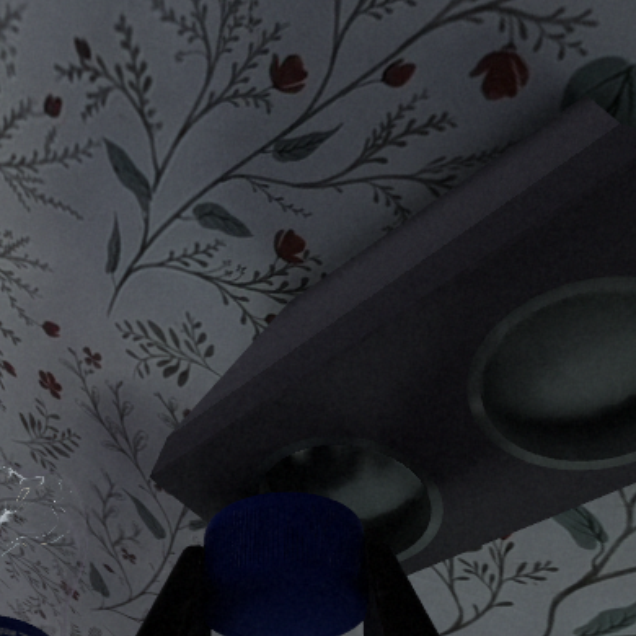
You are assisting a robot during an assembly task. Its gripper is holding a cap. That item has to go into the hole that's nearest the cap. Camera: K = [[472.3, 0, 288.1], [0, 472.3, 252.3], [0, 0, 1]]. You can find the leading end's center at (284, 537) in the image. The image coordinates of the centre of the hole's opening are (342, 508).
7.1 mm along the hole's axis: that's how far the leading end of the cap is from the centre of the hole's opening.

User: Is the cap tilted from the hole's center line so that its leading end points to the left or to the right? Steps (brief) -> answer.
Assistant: Leading end at (284, 537)
10 mm back along its center line: (285, 597)
If it were straight, that would be at (277, 593)
The difference has a component of 8.3 px to the right
At about 5.83 px/mm, that's 8.3 / 5.83 = 1.4 mm
Its tail end leans asin(1.4 / 10) = 8° that way, so its leading end points to the left
Answer: Left

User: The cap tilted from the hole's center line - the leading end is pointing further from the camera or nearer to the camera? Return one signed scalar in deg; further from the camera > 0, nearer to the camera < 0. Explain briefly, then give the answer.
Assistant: If it were straight, the cap would be seen about 56° from end-on
It's seen about 63° from end-on
Its tail end leans 63 - 56 = 7° further from the camera, so its leading end points nearer to the camera
Answer: -7

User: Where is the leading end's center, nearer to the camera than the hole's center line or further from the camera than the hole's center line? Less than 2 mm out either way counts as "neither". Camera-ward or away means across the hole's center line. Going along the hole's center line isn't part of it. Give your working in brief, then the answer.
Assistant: Leading end at (284, 537), hole at (342, 508)
Gap along the axis ≈ 7.1 mm
Pushed straight in, it lands at (288, 503)
Its miss has a component of 1.8 px further from the camera
Scale that way ≈ 3.36 px/mm
Offset = 1.8 / 3.36 = 0.5 mm
Answer: neither
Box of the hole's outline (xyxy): [258, 445, 430, 563]
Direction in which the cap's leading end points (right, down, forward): [-0.03, -0.53, 0.85]
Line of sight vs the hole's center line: 53 degrees
